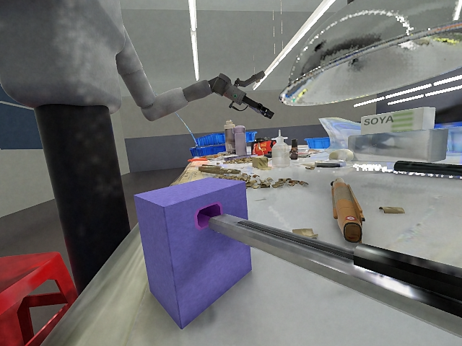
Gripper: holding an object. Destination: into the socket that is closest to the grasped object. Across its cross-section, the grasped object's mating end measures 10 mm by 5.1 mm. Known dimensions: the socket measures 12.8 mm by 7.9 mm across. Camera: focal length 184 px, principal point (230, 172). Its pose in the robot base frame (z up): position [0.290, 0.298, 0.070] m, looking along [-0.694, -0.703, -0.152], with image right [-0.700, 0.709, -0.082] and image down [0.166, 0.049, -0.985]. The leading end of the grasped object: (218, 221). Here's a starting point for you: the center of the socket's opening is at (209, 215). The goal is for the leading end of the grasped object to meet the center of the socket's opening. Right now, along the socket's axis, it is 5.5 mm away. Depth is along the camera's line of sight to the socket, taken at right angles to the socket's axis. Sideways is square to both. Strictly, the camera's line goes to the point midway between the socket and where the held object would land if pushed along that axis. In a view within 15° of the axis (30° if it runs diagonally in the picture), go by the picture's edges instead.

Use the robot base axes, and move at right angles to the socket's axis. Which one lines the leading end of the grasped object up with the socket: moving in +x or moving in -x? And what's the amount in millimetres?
+x, 0.1 mm

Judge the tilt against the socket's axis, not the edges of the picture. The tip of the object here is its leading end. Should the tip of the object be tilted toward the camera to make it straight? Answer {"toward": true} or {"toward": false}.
{"toward": true}

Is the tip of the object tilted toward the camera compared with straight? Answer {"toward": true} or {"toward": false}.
{"toward": false}

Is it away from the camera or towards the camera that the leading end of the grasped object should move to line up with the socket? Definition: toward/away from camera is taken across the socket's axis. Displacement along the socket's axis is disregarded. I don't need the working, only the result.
towards

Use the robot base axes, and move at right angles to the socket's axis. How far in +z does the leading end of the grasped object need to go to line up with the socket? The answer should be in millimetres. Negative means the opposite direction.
1.6

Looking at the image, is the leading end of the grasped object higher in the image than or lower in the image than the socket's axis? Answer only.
lower

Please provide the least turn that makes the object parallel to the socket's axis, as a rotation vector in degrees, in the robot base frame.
[-3, 0, 5]

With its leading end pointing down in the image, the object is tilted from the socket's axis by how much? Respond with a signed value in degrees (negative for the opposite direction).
0.1

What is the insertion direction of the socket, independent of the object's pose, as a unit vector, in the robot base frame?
[0.00, -1.00, 0.00]
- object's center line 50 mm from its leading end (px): (356, 270)
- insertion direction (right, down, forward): [-0.71, -0.05, 0.70]
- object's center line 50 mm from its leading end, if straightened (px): (361, 272)
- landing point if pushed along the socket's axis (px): (210, 218)
